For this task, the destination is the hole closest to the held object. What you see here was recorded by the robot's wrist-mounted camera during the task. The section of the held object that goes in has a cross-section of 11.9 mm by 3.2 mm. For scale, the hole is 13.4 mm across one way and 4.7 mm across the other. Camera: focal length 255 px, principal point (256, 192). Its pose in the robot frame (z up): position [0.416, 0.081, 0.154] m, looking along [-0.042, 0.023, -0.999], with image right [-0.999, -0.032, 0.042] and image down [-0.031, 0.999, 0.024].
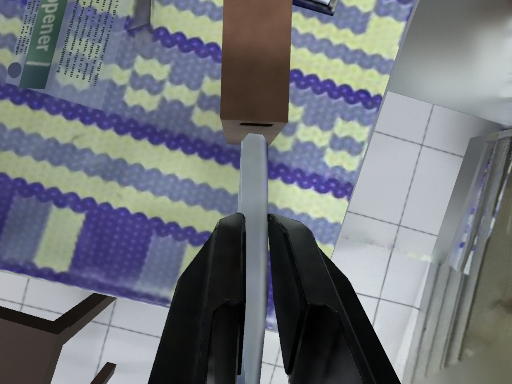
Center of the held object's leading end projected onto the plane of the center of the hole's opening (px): (255, 126)
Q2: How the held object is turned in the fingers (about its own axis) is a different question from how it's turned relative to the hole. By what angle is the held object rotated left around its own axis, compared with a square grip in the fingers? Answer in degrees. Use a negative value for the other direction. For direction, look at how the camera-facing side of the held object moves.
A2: -11
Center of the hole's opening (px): (256, 124)
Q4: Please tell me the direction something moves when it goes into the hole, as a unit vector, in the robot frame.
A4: [0.00, -1.00, 0.00]
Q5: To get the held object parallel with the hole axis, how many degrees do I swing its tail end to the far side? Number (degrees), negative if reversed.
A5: 7
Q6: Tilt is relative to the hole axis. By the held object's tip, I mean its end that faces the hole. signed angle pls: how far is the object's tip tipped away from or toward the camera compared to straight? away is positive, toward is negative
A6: +7°
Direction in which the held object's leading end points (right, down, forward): [0.03, -1.00, 0.09]
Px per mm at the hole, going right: 2.5
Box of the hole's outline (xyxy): [239, 122, 274, 126]
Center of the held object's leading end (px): (255, 134)
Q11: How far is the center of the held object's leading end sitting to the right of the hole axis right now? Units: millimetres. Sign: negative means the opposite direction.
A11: -0.4
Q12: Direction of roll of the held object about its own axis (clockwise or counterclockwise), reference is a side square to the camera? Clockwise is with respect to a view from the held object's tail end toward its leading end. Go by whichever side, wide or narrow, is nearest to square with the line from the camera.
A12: Clockwise
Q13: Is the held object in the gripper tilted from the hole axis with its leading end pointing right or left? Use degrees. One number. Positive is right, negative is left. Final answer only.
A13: 0
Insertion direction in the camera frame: [0.03, -1.00, -0.02]
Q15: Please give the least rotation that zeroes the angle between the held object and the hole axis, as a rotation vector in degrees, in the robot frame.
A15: [-7, 0, 0]
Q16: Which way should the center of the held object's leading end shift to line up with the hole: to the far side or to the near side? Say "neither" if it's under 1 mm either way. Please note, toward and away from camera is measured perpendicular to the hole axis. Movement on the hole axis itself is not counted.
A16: Near side
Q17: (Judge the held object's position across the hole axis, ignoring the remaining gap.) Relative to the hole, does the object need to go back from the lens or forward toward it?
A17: Forward toward the lens, 3.4 mm.
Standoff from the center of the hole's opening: 3.1 mm
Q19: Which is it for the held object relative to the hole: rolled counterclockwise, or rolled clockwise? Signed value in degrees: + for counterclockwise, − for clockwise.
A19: -12
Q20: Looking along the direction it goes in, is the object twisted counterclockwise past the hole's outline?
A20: No.
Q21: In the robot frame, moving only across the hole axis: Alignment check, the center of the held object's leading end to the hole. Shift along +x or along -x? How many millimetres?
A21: -x, 0.3 mm
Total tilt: 7°
